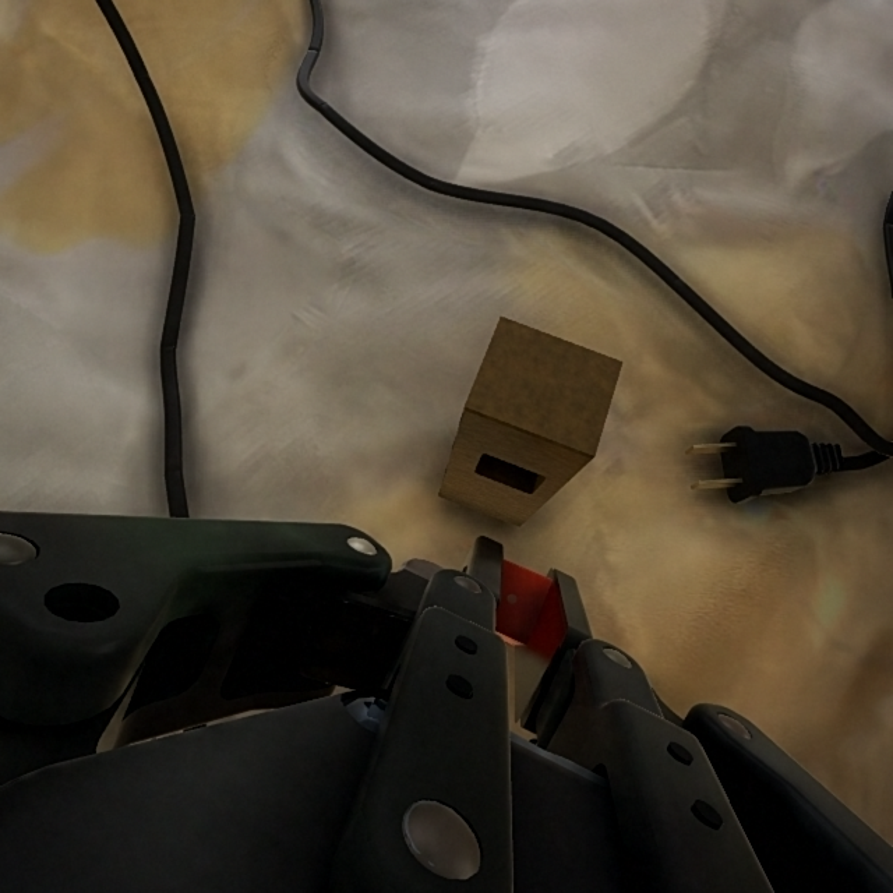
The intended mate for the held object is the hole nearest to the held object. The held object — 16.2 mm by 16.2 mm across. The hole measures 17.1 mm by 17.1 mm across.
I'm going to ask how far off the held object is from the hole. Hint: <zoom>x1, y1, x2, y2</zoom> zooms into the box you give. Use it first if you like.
<zoom>380, 390, 710, 720</zoom>
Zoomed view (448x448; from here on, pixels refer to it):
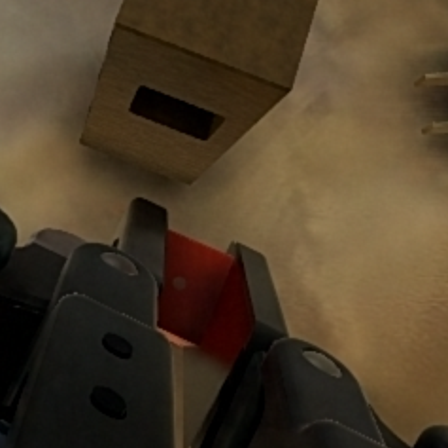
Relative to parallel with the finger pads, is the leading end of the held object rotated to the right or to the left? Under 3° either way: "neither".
neither
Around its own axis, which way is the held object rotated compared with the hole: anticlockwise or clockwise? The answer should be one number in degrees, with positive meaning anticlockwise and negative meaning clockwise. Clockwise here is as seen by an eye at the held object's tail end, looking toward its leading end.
+11
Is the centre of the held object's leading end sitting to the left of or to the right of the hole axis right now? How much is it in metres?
0.0115 m right
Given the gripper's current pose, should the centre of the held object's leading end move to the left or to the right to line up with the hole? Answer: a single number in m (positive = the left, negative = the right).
+0.0115
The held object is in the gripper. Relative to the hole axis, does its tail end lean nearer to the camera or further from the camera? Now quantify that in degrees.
0°
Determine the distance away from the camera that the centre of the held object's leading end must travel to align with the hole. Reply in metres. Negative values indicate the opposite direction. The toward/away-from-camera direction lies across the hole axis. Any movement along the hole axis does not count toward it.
-0.0020
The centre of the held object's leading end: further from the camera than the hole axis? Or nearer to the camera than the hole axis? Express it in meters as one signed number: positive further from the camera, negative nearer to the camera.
+0.0020
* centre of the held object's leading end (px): x=195, y=248
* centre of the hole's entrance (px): x=174, y=114
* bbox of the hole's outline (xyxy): [127, 84, 227, 141]
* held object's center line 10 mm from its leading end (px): x=174, y=300
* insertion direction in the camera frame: [0.35, -0.87, 0.34]
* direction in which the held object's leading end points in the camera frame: [0.42, -0.85, 0.34]
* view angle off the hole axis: 70°
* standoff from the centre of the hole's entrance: 0.0225 m
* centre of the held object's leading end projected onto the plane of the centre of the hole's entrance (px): x=230, y=137
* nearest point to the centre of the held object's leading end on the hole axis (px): x=136, y=224
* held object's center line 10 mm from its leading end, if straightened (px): x=178, y=301
